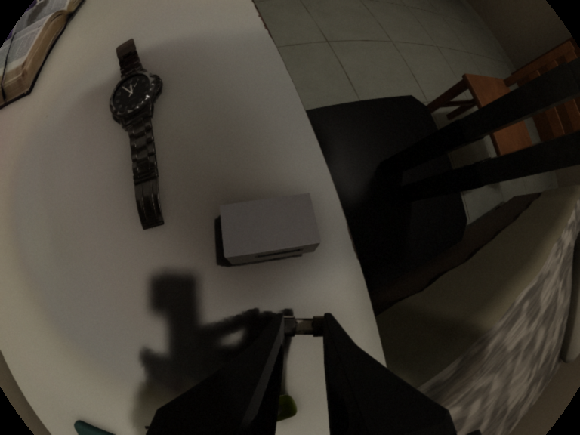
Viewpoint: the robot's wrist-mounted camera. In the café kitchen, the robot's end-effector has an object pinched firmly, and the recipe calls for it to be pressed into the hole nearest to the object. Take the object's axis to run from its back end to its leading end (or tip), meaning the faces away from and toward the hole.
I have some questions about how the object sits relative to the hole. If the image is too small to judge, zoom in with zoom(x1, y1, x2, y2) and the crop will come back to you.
zoom(230, 240, 360, 370)
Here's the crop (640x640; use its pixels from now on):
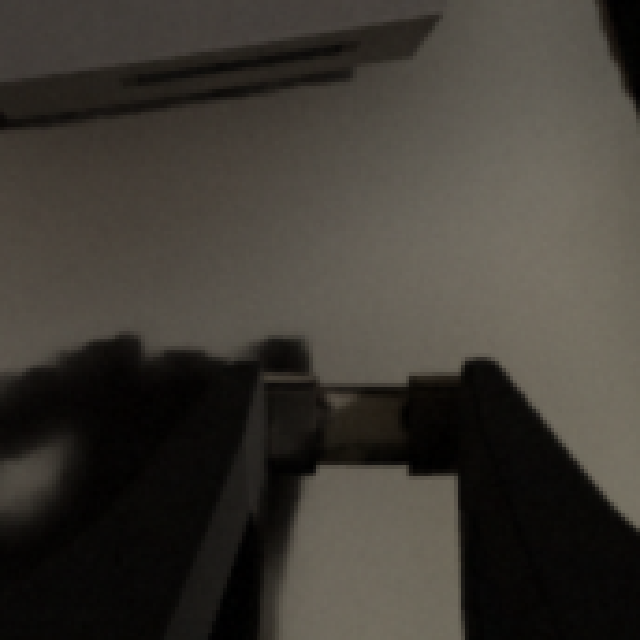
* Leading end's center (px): [363, 375]
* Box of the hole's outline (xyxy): [137, 43, 345, 84]
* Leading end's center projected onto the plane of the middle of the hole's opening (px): [301, 59]
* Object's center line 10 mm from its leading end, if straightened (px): [381, 468]
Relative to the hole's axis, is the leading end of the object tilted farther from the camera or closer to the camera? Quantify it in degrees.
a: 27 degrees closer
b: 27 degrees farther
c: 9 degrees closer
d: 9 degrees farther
d
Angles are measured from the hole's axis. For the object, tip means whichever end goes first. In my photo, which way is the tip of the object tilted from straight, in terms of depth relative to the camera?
Away from the camera
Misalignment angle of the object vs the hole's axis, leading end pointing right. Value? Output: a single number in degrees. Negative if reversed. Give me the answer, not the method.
12
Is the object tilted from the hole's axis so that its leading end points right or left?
Right
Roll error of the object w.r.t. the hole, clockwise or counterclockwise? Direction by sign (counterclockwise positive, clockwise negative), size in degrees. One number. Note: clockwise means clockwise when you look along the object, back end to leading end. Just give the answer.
6
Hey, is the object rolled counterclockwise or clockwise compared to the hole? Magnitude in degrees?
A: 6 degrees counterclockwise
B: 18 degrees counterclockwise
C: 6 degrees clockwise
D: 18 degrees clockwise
A
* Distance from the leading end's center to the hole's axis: 7 mm
